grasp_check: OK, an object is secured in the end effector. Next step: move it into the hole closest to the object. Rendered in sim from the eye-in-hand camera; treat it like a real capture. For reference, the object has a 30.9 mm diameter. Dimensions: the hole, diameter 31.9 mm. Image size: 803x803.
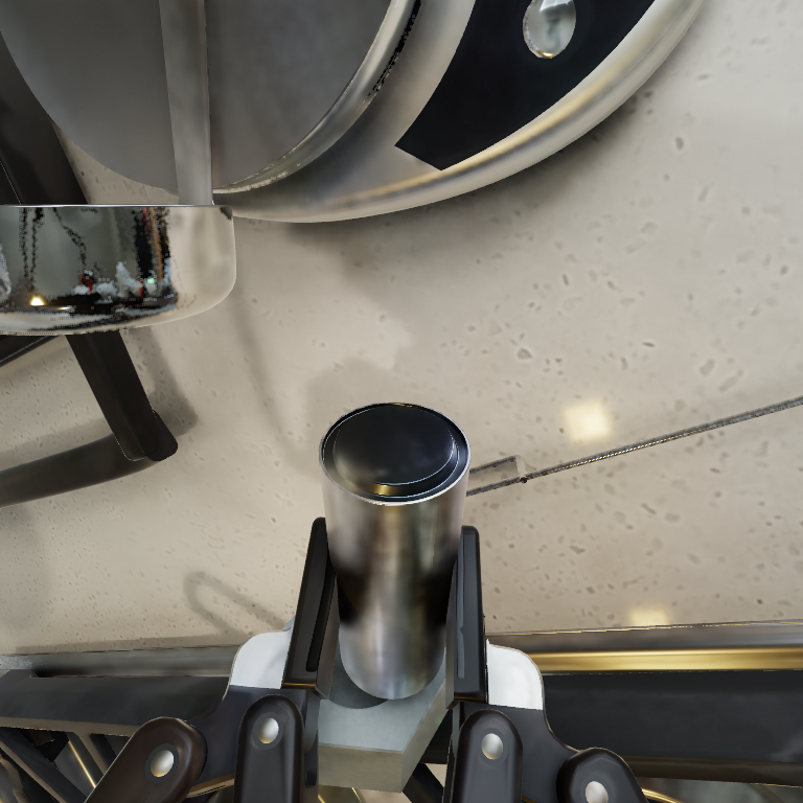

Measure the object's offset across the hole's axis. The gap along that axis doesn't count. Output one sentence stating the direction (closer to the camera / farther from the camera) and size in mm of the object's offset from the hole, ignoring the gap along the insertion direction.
The object is 0.8 mm closer to the camera.

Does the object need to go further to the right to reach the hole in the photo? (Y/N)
N
